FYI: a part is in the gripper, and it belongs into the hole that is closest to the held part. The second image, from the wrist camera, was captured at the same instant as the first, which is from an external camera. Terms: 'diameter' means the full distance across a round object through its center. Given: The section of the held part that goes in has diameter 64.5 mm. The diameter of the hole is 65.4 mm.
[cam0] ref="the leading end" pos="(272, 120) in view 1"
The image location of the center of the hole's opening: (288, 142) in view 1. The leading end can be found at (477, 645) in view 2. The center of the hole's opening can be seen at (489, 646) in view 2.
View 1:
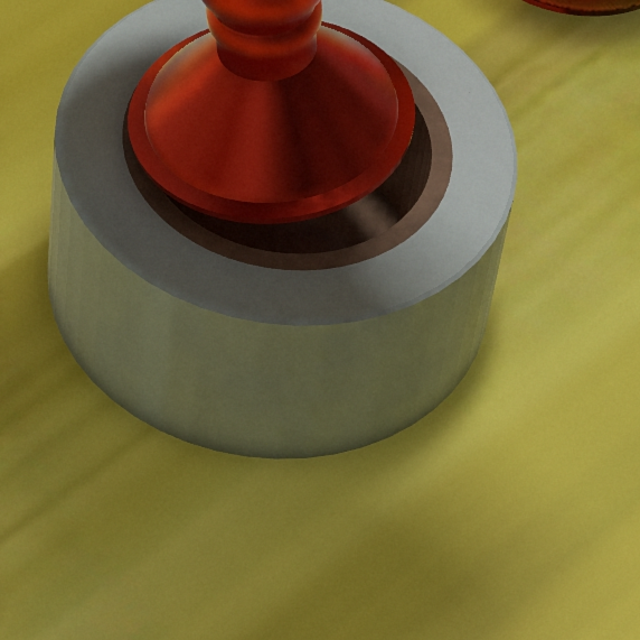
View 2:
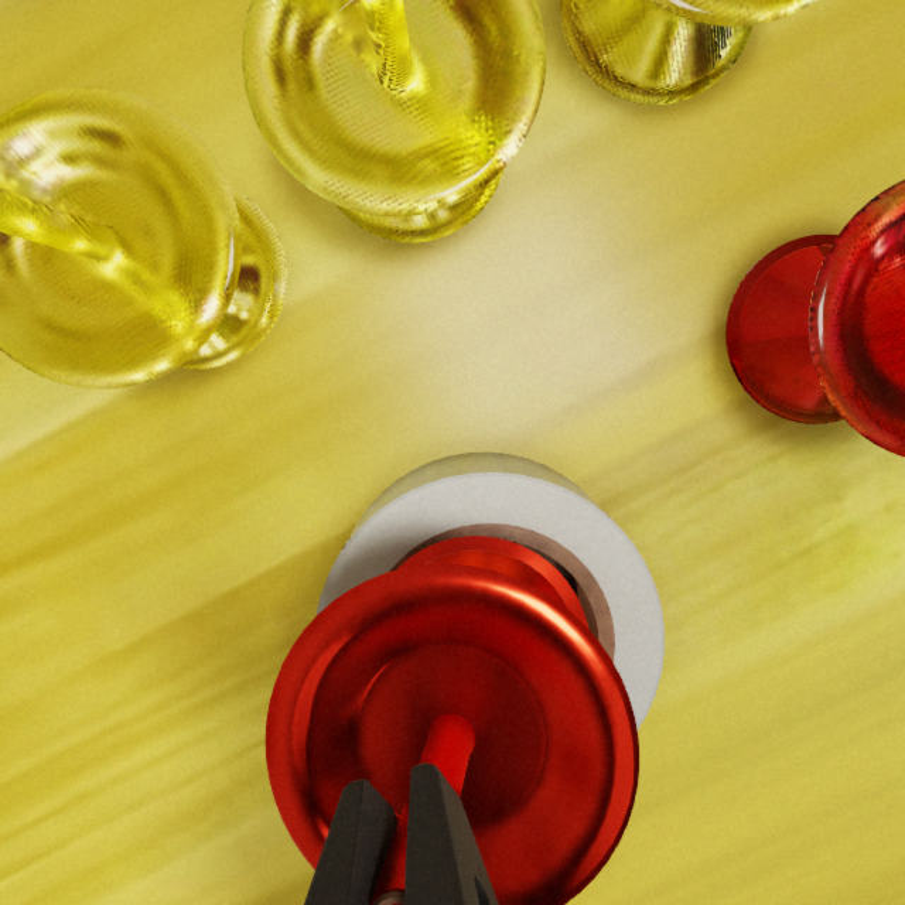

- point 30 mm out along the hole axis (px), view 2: (494, 689)
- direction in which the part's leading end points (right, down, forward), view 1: [-0.02, 0.66, 0.75]
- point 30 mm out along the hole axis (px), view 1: (300, 51)
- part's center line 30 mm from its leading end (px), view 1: (265, 23)
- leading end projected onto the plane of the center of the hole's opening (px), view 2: (477, 638)
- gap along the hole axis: 5.6 mm
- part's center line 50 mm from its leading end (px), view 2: (460, 706)
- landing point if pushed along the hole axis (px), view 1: (270, 137)

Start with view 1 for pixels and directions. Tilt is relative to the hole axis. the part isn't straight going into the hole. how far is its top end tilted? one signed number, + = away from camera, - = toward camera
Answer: +2.4°

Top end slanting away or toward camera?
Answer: away

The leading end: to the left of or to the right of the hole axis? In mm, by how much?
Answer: left, 4.3 mm

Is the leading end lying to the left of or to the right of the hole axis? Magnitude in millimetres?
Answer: left, 4.3 mm

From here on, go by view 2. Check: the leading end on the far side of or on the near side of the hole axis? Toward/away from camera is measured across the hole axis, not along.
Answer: near side

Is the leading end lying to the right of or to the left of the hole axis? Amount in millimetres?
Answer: left, 3.3 mm

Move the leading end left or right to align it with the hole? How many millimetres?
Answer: right, 3.3 mm

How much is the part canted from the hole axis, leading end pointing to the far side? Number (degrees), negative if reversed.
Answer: 6.1

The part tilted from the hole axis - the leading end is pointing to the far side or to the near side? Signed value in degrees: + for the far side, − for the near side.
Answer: 6.1
